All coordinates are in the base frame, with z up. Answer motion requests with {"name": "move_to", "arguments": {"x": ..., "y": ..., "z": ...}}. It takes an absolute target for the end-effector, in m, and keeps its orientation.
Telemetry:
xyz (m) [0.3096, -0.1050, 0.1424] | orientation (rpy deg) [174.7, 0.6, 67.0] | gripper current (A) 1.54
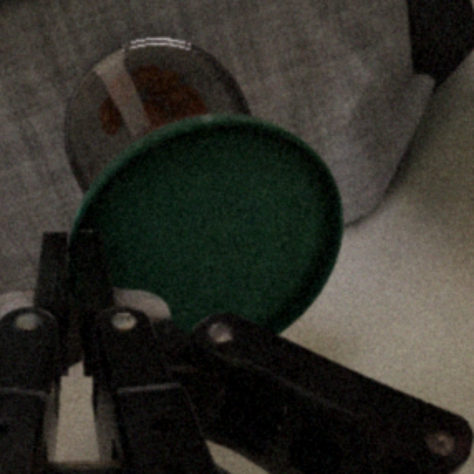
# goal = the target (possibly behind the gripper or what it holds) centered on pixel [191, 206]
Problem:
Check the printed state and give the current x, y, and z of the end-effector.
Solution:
[0.3096, -0.1050, 0.1424]

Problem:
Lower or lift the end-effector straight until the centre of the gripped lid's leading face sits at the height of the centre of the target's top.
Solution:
{"name": "move_to", "arguments": {"x": 0.3096, "y": -0.1050, "z": 0.1163}}
